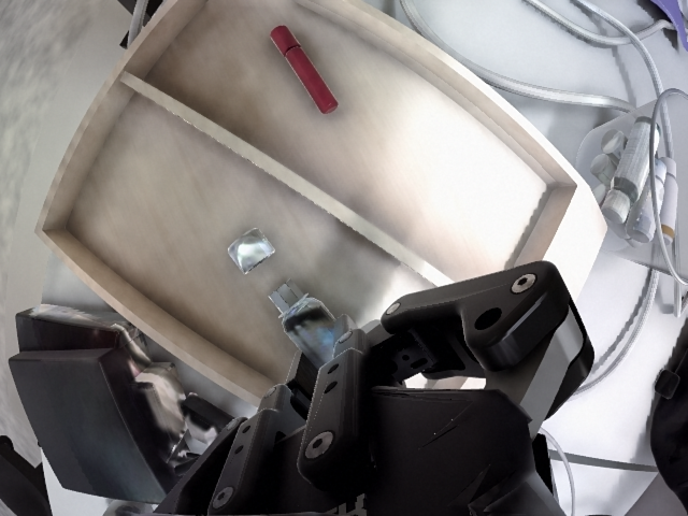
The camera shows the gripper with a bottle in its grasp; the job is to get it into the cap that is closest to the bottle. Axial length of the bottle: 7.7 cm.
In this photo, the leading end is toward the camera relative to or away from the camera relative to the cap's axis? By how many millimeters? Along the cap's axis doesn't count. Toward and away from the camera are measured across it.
Hard to tell from this view: somewhere between 3.0 mm toward and 26.0 mm away. A closer look or another angle would help.

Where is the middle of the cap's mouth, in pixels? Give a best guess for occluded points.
[259, 262]

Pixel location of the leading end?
[279, 287]

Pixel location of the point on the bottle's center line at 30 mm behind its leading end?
[321, 337]

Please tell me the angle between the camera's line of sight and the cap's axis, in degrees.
86°

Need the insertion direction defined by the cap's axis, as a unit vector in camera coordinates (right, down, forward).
[-0.61, -0.79, -0.08]

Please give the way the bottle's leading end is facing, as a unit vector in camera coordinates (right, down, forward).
[-0.62, -0.78, -0.06]

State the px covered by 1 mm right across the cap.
2.2

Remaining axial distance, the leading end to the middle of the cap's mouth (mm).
14.2 mm

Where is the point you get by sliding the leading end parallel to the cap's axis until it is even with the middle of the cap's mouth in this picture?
[260, 262]

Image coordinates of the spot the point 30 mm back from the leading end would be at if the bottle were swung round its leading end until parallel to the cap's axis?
[320, 338]
